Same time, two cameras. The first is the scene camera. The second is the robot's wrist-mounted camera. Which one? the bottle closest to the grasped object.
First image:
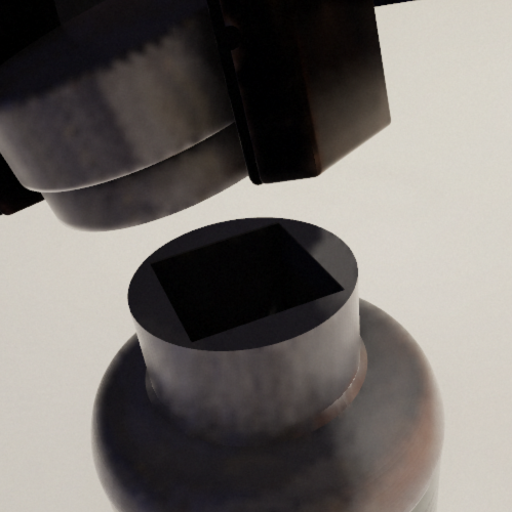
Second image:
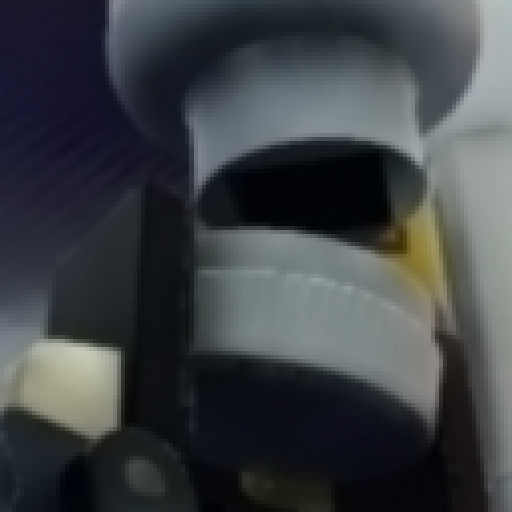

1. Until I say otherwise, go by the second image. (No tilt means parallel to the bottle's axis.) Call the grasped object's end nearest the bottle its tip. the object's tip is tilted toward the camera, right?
no

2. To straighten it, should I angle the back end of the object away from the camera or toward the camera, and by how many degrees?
Away from the camera, 3.4 degrees

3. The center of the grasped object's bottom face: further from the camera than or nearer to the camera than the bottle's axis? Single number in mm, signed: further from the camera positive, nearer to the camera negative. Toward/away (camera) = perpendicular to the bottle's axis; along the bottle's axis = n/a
-6

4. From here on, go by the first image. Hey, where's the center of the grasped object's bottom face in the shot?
(179, 146)

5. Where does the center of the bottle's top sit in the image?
(239, 275)

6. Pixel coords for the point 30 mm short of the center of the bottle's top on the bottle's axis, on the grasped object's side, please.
(204, 54)

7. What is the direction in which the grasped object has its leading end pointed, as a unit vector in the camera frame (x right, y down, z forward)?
[0.40, 0.74, 0.54]

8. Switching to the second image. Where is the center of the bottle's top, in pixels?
(312, 200)

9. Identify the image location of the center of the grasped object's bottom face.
(291, 304)

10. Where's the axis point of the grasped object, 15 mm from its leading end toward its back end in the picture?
(272, 410)

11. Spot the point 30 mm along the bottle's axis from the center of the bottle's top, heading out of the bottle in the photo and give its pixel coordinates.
(334, 403)

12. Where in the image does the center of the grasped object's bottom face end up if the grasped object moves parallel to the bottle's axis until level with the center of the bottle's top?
(279, 183)

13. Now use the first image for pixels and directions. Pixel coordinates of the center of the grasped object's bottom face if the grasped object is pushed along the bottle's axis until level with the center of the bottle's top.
(202, 262)

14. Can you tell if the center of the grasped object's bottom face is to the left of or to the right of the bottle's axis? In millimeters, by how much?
left, 5 mm

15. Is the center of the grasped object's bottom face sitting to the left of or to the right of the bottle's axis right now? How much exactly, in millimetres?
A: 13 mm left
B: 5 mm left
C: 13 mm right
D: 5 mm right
B

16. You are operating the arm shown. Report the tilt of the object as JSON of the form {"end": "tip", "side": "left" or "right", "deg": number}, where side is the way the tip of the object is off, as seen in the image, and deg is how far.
{"end": "tip", "side": "right", "deg": 13.7}
